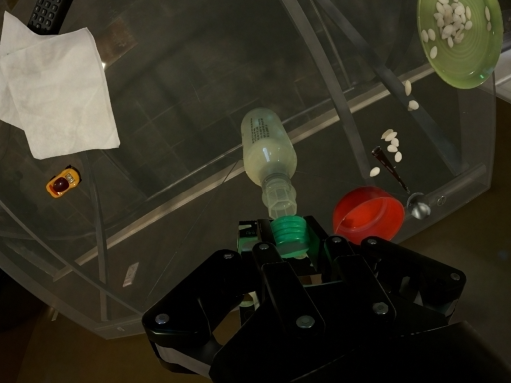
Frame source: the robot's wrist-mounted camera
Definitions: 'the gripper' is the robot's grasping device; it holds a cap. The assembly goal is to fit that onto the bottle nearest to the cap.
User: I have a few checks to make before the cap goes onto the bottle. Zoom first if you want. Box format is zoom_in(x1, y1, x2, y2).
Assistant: zoom_in(250, 170, 350, 270)
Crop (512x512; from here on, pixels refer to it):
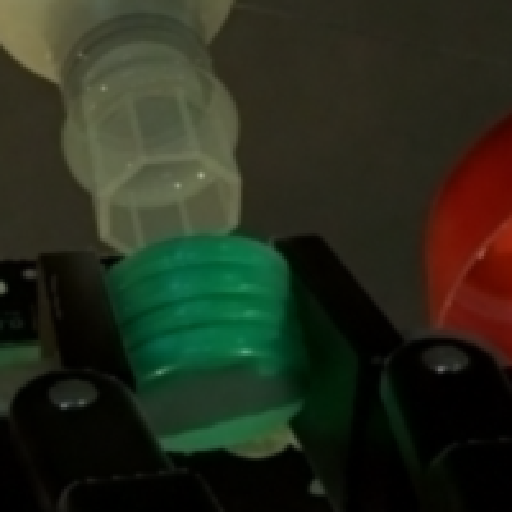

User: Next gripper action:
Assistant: Tilt the cap's back end 3° right and 14° towards the camera, pivoting on its leading end. Move the cap 3 mm towards the camera. Then guide it straight on.

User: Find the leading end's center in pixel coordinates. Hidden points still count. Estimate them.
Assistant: (190, 287)

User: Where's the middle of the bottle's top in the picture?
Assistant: (169, 209)

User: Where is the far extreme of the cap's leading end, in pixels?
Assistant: (203, 335)

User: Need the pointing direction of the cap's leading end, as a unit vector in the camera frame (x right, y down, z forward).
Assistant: [-0.08, -0.77, 0.64]

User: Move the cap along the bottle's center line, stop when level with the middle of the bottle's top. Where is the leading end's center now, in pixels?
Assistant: (174, 223)

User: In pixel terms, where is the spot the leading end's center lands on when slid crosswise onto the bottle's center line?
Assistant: (185, 274)

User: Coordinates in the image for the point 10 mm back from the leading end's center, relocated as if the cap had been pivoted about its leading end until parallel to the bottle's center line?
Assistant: (204, 344)
